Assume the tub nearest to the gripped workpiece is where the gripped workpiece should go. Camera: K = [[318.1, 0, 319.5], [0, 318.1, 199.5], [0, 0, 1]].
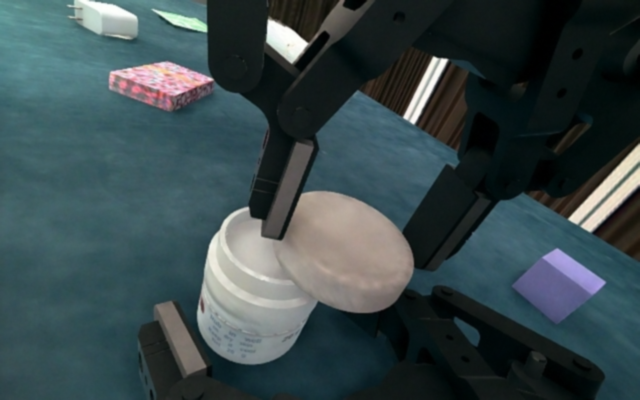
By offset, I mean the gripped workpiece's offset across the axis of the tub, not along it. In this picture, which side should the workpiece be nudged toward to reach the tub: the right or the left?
It should be nudged toward the left.
